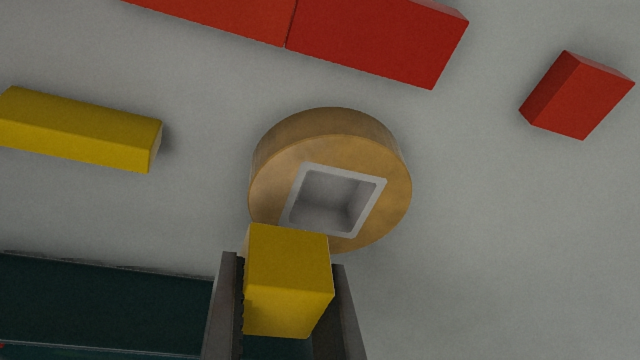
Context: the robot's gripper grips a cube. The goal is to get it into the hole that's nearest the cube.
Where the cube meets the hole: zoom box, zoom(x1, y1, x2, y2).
zoom(90, 20, 430, 360)
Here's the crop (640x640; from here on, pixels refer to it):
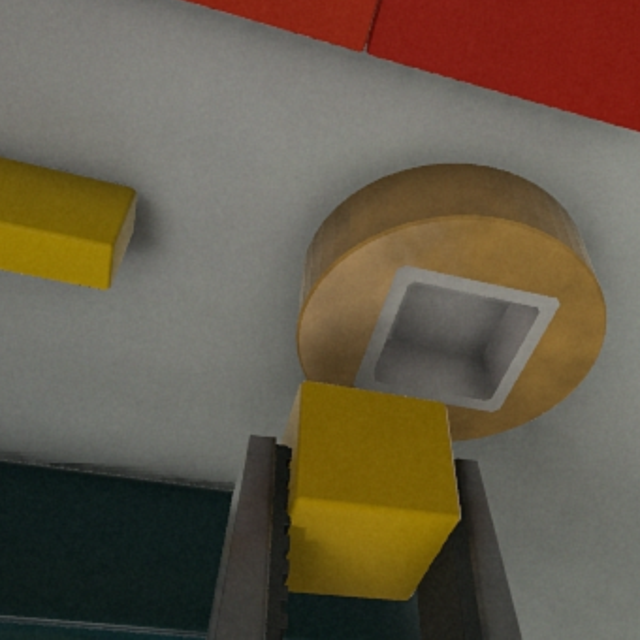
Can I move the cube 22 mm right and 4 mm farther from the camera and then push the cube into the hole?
Yes. It's already straight, so go ahead.
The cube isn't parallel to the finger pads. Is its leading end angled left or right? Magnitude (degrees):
Right, 2 degrees
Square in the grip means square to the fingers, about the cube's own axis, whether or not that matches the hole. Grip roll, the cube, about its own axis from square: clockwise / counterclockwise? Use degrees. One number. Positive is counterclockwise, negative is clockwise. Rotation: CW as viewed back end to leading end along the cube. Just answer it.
0
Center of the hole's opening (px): [453, 345]
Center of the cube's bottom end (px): [356, 435]
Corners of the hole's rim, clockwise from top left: [409, 280], [542, 308], [490, 401], [369, 380]
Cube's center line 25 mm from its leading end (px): [358, 548]
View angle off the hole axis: 45 degrees
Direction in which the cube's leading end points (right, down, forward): [-0.09, -0.66, 0.74]
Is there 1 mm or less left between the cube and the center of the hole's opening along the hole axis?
No
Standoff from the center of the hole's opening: 28 mm
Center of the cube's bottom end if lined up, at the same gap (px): [466, 440]
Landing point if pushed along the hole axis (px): [356, 339]
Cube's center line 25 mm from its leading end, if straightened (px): [355, 547]
